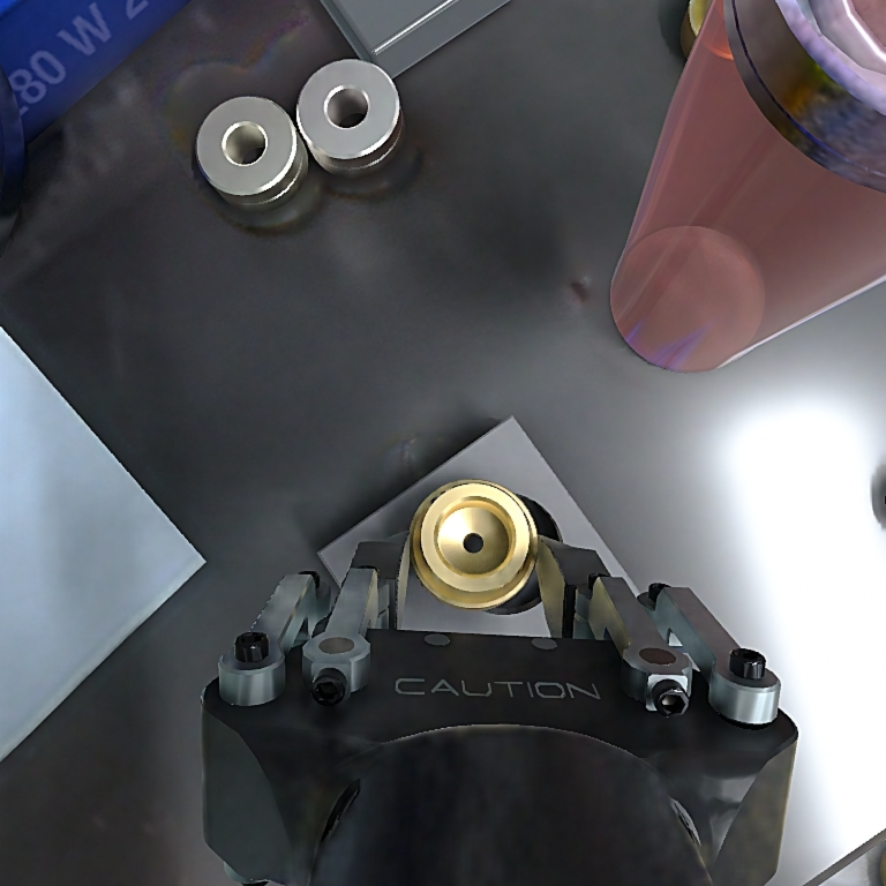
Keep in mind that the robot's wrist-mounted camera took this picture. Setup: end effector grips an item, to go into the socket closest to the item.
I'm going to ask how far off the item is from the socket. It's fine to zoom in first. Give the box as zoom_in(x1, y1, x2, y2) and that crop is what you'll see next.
zoom_in(330, 360, 690, 720)
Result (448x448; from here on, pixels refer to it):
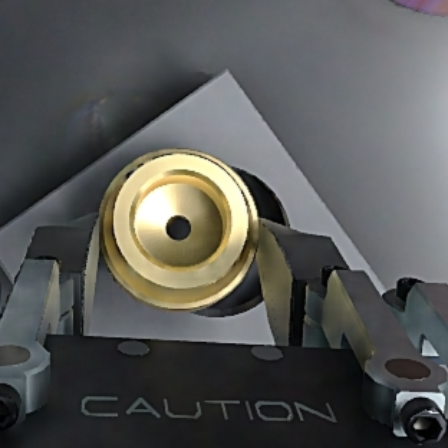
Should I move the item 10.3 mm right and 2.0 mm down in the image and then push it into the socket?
Not yet. Tilt the item's rear end 4.3° left and 10.9° down in the image, pivoting on its leading end. Then make that move, and guide it straight in.
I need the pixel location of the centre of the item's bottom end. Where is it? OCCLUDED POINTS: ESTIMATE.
(176, 234)
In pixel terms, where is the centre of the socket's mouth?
(215, 240)
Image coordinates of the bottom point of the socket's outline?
(215, 317)
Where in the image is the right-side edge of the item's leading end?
(252, 236)
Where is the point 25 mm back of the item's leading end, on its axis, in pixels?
(180, 221)
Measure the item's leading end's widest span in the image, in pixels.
154 px
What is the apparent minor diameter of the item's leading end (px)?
151 px
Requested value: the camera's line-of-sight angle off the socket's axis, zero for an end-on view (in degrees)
3.8°
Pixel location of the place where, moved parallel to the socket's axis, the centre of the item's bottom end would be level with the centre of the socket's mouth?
(177, 232)
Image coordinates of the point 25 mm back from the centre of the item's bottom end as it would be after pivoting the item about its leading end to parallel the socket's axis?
(172, 241)
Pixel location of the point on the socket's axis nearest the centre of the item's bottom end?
(215, 242)
